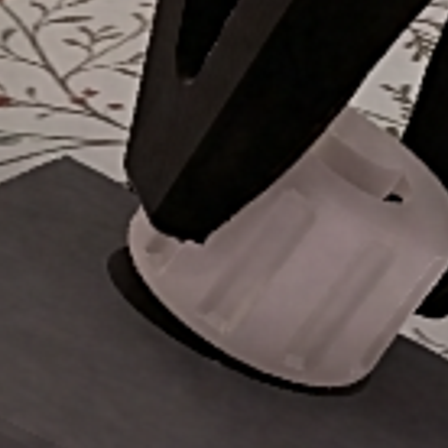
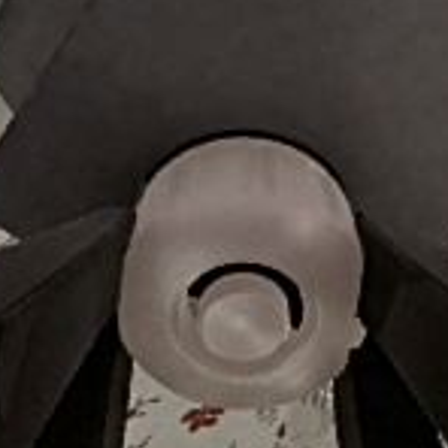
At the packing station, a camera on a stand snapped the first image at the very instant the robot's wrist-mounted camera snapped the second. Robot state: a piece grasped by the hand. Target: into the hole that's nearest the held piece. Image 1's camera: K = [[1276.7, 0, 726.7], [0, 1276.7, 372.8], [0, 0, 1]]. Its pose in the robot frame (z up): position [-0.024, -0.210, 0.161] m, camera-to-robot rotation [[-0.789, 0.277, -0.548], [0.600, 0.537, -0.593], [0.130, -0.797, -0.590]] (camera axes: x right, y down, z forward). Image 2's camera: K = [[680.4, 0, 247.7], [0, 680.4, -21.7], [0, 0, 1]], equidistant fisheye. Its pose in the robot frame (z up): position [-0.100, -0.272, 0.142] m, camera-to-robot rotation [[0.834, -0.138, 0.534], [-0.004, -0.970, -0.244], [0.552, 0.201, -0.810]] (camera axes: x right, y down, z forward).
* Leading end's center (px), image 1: (258, 293)
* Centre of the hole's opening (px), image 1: (245, 319)
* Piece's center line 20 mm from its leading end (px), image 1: (362, 149)
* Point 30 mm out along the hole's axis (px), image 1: (380, 75)
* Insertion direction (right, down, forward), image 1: [-0.53, 0.82, 0.20]
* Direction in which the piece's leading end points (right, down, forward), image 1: [-0.64, 0.71, 0.30]
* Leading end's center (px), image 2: (243, 240)
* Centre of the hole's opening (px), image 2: (242, 225)
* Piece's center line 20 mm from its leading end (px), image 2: (243, 323)
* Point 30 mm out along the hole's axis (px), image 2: (245, 396)
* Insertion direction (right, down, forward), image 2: [-0.02, -0.24, 0.97]
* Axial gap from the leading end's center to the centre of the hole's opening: 3 mm
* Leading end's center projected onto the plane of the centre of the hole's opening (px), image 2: (243, 226)
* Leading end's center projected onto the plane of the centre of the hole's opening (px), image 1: (244, 318)
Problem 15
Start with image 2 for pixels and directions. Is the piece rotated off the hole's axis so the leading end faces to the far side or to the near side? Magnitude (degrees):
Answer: Far side, 10°
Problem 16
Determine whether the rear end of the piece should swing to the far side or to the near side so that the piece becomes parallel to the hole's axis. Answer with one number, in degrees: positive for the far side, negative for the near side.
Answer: +10
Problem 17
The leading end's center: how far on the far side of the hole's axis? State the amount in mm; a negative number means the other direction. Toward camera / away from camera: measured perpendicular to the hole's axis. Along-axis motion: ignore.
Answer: 0
